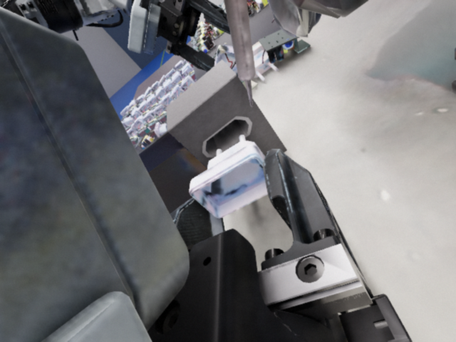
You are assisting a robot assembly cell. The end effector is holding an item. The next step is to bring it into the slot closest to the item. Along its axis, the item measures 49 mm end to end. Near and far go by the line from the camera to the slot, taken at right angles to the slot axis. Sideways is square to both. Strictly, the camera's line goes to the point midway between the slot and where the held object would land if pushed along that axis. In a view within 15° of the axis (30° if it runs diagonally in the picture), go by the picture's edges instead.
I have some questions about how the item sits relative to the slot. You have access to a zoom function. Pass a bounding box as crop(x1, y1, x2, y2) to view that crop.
crop(160, 80, 290, 210)
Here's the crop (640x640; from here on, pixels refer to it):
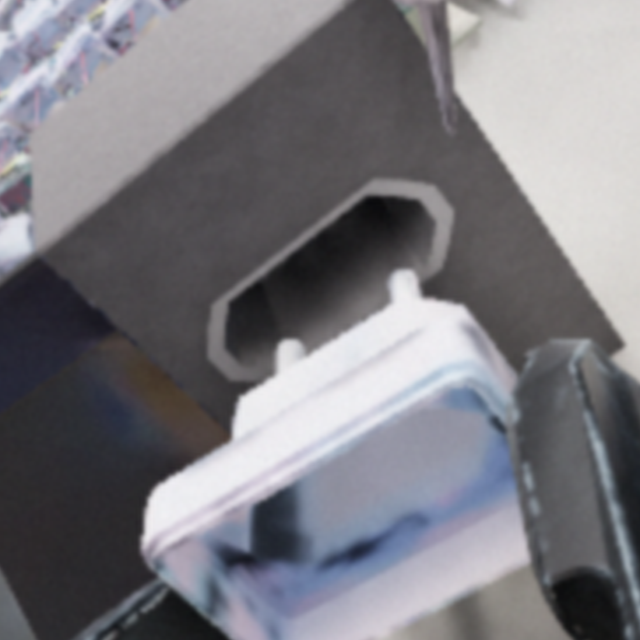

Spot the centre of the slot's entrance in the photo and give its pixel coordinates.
(328, 286)

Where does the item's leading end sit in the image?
(345, 310)

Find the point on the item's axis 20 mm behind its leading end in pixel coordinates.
(353, 392)

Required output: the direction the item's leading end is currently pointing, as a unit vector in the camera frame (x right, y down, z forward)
[-0.05, -0.61, 0.79]

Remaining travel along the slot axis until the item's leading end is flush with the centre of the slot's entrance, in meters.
0.013 m

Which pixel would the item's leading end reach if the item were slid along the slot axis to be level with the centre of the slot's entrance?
(325, 269)

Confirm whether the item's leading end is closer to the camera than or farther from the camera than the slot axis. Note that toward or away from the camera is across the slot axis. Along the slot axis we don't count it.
Closer

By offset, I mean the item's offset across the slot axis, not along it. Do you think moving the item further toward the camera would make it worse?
Yes

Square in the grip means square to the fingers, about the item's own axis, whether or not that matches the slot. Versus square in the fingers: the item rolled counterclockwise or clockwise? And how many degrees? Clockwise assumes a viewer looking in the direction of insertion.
1° counterclockwise

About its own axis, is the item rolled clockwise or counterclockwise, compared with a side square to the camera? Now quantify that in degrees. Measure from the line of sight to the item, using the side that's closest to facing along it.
30° counterclockwise
